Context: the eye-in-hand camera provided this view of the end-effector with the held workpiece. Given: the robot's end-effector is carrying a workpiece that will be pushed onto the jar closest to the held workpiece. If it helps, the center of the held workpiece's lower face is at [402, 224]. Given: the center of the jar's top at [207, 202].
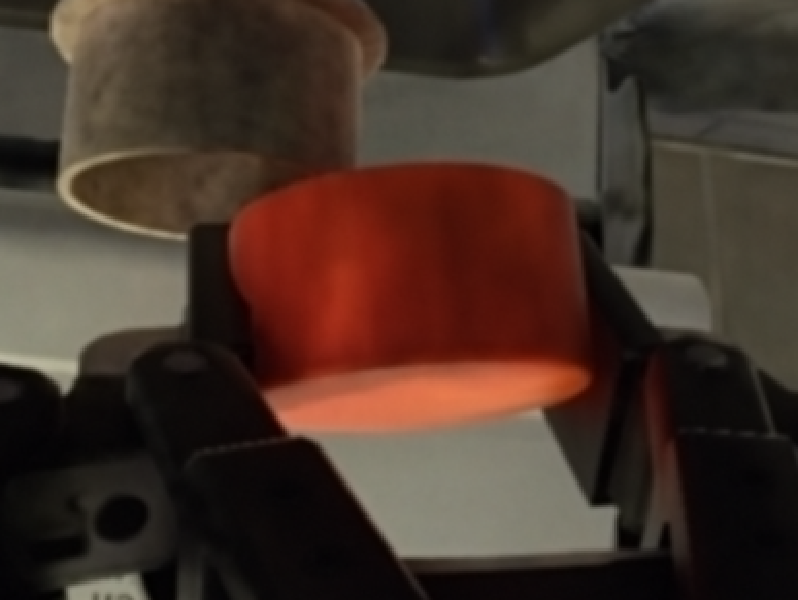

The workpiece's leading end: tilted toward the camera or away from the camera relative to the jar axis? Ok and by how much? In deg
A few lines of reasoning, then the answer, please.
Leading end at [402, 224]
20 mm back along its center line: [413, 381]
If it were straight, that would be at [398, 382]
The difference has a component of 0.9 px toward the camera
At about 1.63 px/mm, that's 0.9 / 1.63 = 0.6 mm
Its back end leans asin(0.6 / 20) = 2° that way, so its leading end points away from the camera
So: Away, 2°

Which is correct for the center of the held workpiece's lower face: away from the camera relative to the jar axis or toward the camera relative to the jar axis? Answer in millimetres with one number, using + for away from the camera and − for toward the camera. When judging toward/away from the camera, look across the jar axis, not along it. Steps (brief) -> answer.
Leading end at [402, 224], jar at [207, 202]
Gap along the axis ≈ 2.6 mm
Pushed straight on, it lands at [402, 204]
Its miss has a component of 4.1 px toward the camera
Scale that way ≈ 2.47 px/mm
Offset = 4.1 / 2.47 = 1.7 mm
So: -1.7

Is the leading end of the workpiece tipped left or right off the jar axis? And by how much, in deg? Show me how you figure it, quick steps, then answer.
Leading end at [402, 224]
20 mm back along its center line: [413, 381]
If it were straight, that would be at [398, 382]
The difference has a component of 14.6 px right
At about 8.19 px/mm, that's 14.6 / 8.19 = 1.8 mm
Its back end leans asin(1.8 / 20) = 5° that way, so its leading end points left
So: Left, 5°

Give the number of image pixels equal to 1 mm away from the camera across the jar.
2.5

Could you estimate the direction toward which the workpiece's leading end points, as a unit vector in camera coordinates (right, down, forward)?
[-0.01, -0.93, 0.36]
